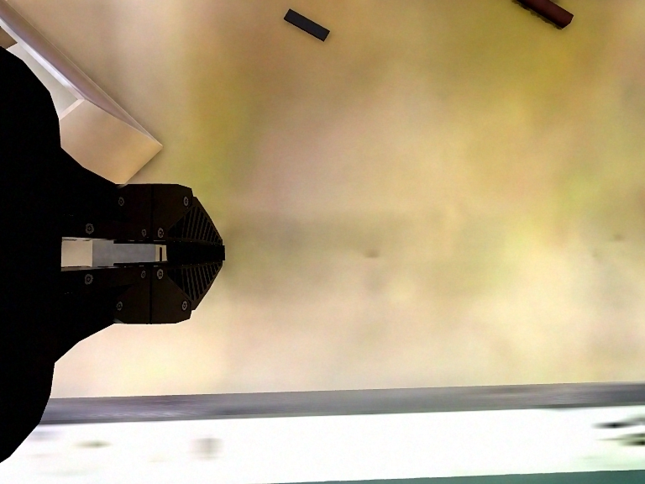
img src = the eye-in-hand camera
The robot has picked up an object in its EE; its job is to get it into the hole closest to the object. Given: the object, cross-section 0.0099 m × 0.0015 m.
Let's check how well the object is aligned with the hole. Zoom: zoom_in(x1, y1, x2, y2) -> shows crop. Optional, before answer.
zoom_in(130, 210, 230, 310)
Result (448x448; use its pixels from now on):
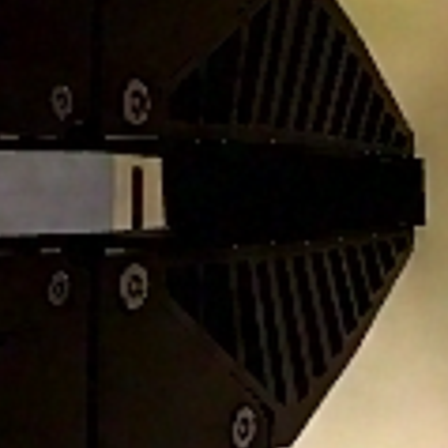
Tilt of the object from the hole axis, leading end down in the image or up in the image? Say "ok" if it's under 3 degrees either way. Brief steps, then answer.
Leading end at (164, 191)
30 mm back along its center line: (369, 191)
If it were straight, that would be at (370, 187)
The difference has a component of 4.4 px down in the image
At about 6.83 px/mm, that's 4.4 / 6.83 = 0.6 mm
Its tail end leans asin(0.6 / 30) = 1° that way, so its leading end points up in the image
Answer: ok
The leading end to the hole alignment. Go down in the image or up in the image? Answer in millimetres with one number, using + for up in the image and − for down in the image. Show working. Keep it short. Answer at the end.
Leading end at (164, 191), hole at (137, 209)
Gap along the axis ≈ 5.0 mm
Pushed straight in, it lands at (129, 192)
Its miss has a component of 17.5 px up in the image
Scale that way ≈ 6.81 px/mm
Offset = 17.5 / 6.81 = 2.6 mm
Answer: -2.6
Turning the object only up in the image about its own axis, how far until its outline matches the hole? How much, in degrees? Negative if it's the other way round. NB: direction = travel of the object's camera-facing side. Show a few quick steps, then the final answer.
Across its leading end, its midline runs from (161, 158) to (166, 225)
Matched to the hole, that would run from (165, 158) to (163, 225)
So it's rolled about 11° down in the image
Answer: 11
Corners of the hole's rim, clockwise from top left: (133, 172), (141, 173), (140, 246), (132, 247)
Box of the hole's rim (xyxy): [132, 172, 141, 247]
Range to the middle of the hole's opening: 23.5 cm
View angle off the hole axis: 64 degrees
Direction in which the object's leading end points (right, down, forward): [-1.00, 0.00, -0.01]
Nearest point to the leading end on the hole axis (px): (171, 209)
